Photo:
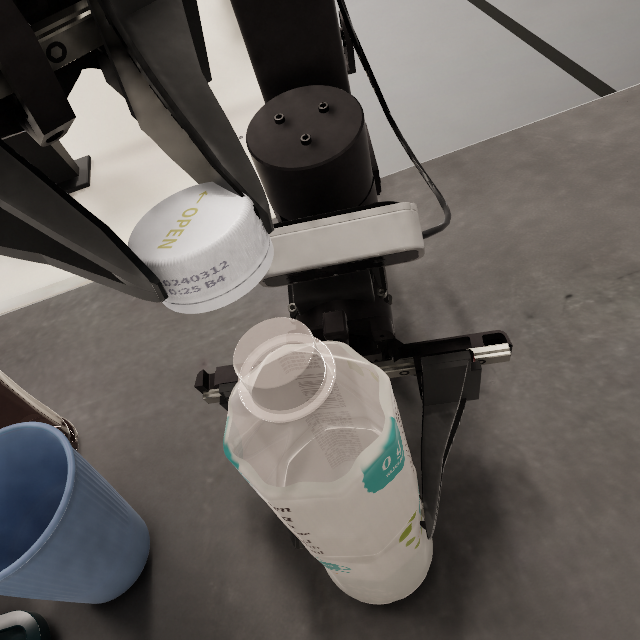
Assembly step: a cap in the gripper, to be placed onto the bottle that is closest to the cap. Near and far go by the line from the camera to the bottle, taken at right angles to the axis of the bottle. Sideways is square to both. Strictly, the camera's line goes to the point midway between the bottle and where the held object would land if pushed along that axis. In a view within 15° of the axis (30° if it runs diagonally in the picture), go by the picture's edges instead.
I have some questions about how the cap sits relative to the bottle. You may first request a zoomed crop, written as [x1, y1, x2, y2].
[130, 150, 370, 390]
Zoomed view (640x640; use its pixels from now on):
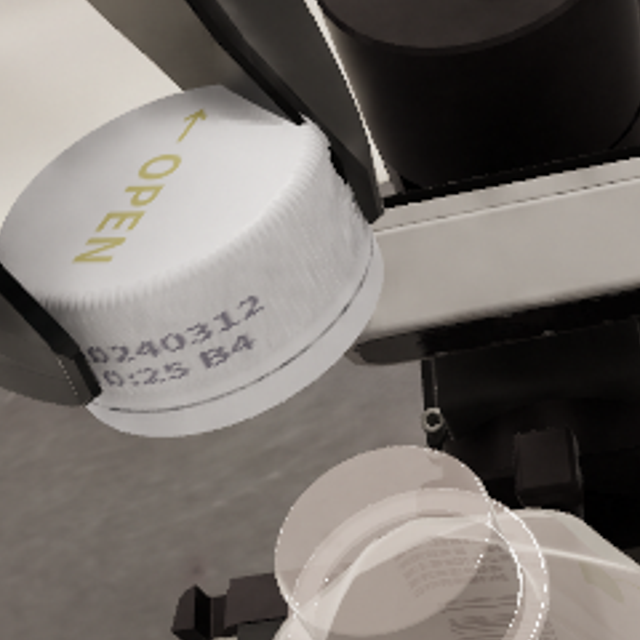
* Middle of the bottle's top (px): (381, 535)
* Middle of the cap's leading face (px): (229, 316)
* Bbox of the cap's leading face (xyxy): [77, 209, 384, 438]
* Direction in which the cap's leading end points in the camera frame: [0.28, 0.66, 0.69]
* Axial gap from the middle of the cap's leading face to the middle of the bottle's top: 33.8 mm
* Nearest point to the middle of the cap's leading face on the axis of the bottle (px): (270, 325)
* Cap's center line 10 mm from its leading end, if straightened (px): (184, 236)
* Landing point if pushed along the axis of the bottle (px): (345, 525)
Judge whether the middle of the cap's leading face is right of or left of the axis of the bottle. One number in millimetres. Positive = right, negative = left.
-2.9
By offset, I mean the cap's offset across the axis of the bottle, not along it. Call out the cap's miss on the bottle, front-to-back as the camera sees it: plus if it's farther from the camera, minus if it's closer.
+3.6 mm
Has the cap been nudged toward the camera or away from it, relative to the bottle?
Away from it
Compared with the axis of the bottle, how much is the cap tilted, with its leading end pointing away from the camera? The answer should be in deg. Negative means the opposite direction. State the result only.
-6.4
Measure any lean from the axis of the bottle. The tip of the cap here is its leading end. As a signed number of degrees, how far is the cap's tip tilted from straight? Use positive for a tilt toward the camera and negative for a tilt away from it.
+6.4°
